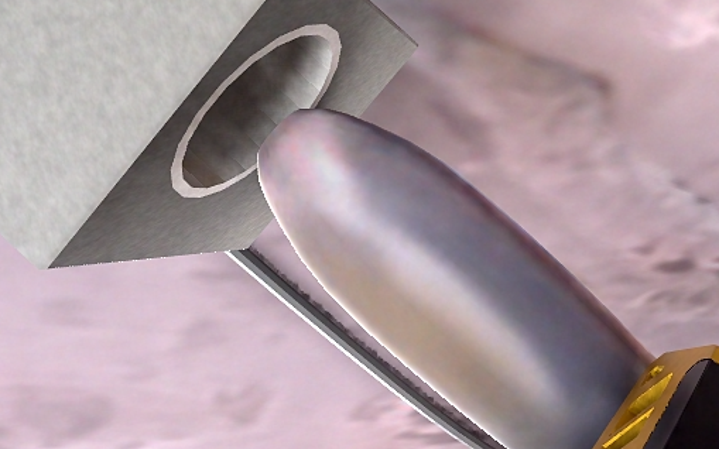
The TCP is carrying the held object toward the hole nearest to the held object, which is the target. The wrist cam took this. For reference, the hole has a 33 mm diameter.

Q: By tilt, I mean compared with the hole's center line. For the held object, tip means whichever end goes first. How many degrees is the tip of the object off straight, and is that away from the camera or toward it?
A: 7°, toward the camera
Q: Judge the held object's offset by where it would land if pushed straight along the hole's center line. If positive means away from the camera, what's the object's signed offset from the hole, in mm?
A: +9.6 mm
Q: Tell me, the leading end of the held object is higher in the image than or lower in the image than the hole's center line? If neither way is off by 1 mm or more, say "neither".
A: neither
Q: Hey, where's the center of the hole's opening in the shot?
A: (260, 113)
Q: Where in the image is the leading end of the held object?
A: (280, 133)
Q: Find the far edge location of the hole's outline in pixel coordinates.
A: (286, 137)
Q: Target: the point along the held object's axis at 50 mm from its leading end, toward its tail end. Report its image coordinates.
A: (489, 319)
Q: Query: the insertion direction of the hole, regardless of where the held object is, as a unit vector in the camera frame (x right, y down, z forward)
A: [-0.74, -0.67, 0.01]
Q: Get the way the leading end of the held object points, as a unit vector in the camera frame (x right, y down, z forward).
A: [-0.74, -0.67, -0.12]
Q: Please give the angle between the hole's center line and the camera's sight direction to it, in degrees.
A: 69°
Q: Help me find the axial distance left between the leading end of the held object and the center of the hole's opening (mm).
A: 1.2 mm
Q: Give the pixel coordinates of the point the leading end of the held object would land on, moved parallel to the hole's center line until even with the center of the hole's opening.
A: (275, 128)
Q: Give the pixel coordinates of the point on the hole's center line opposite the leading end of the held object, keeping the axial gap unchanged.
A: (266, 118)
